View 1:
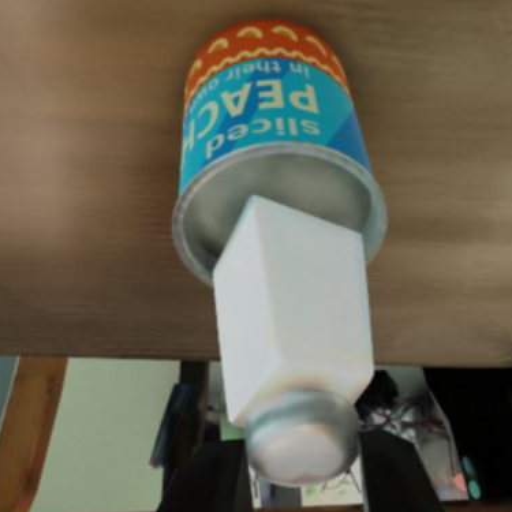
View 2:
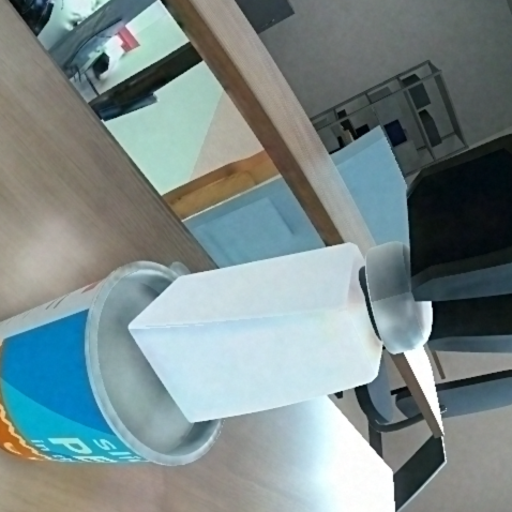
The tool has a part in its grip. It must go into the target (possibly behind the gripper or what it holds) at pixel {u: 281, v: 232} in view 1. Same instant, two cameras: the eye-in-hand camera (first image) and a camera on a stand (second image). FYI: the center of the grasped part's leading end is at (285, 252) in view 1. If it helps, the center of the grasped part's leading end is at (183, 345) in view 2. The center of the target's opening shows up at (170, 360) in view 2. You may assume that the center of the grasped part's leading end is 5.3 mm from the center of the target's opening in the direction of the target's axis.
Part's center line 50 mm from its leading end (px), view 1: (300, 379)
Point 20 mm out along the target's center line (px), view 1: (286, 280)
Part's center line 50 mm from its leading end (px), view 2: (336, 315)
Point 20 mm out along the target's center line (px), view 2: (223, 346)
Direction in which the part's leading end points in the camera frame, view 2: [-0.80, 0.32, 0.50]
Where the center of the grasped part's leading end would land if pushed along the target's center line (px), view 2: (170, 349)
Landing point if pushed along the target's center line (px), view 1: (283, 240)

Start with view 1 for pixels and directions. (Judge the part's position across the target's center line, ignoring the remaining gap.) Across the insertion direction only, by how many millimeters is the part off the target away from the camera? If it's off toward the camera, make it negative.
+3.8 mm

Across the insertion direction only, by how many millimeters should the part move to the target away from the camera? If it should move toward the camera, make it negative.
-3.8 mm

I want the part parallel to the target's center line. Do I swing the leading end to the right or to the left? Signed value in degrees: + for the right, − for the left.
1

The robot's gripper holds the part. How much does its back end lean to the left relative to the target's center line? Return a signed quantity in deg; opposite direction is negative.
-1

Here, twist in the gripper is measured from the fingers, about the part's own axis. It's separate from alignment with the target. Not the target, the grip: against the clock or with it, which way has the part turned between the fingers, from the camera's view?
with

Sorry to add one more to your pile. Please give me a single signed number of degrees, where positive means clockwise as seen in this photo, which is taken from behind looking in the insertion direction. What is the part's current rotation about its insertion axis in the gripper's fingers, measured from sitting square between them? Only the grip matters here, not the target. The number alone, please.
33

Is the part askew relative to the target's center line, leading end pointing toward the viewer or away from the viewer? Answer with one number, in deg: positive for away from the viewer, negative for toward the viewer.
6

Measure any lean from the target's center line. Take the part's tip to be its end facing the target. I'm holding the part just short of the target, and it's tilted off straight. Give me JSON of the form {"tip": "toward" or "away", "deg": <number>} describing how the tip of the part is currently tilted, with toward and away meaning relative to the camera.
{"tip": "away", "deg": 6}
